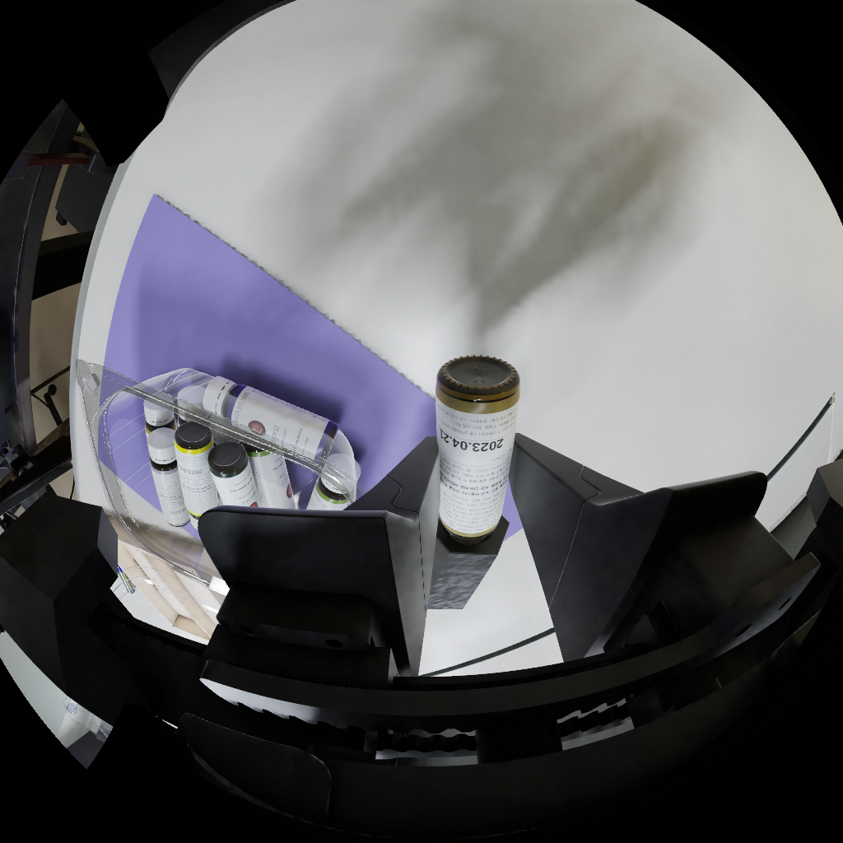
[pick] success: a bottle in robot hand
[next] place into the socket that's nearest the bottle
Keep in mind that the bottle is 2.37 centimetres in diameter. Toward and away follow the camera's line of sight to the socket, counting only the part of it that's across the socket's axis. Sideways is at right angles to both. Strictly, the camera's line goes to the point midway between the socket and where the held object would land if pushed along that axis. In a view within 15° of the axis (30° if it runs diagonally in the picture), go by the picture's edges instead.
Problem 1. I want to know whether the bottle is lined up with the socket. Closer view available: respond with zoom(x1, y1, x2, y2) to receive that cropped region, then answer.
zoom(290, 350, 600, 660)
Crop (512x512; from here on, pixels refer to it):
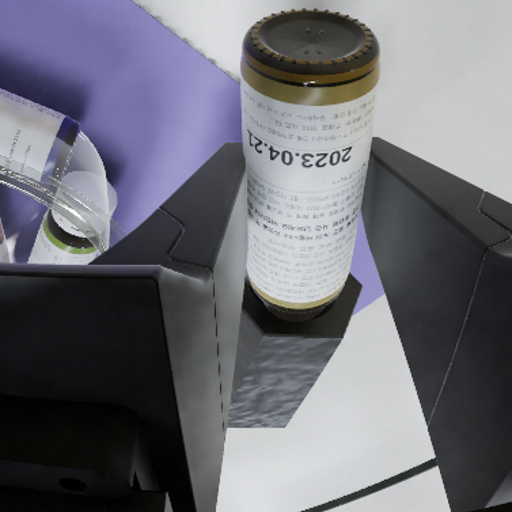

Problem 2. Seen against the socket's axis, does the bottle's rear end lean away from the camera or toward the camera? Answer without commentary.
toward

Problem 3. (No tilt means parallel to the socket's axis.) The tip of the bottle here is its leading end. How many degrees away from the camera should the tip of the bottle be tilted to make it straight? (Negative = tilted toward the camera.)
-10°

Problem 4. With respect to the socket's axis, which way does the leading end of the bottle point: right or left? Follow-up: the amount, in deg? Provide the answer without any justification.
right, 12°

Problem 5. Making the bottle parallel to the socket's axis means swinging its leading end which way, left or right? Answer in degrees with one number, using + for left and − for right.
12

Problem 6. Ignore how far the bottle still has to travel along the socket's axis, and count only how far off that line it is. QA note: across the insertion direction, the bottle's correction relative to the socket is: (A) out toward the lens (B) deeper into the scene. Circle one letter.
B

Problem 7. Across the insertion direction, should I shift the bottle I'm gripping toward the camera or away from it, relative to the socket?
I should shift it away from the camera.

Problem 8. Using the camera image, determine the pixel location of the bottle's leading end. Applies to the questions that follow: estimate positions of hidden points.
x=295, y=294

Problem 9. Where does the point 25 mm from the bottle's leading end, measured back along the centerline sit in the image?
x=300, y=225

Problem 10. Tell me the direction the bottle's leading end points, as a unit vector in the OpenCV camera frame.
[0.05, 0.81, 0.58]

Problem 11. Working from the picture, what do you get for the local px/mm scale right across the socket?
3.8

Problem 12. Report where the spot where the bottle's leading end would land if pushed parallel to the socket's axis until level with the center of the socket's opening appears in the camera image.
x=289, y=307

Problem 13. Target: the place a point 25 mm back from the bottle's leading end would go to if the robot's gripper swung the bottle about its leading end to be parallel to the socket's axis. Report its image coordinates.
x=328, y=220
